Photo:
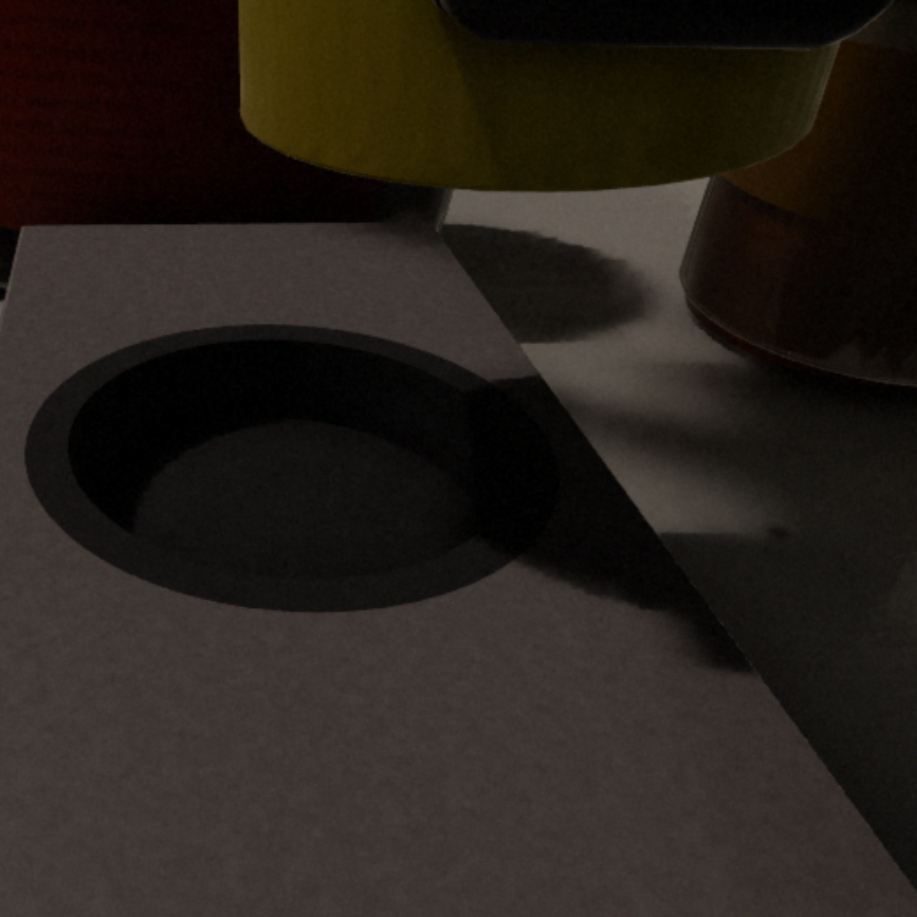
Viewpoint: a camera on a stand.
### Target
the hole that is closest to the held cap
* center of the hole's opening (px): [288, 437]
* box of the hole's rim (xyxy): [67, 340, 512, 577]
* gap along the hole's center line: 30.4 mm
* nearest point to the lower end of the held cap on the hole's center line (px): [319, 91]
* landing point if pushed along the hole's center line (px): [431, 456]

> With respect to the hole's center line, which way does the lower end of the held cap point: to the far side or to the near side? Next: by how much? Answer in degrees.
1° to the far side

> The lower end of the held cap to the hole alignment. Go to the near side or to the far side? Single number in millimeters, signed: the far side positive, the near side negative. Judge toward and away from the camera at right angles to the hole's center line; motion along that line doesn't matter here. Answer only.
0.3

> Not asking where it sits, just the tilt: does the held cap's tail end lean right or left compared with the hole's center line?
left

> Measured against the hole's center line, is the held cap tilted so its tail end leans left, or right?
left

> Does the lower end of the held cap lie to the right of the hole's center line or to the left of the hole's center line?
right

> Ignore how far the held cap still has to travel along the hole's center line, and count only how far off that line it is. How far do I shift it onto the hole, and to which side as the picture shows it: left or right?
14.1 mm to the left
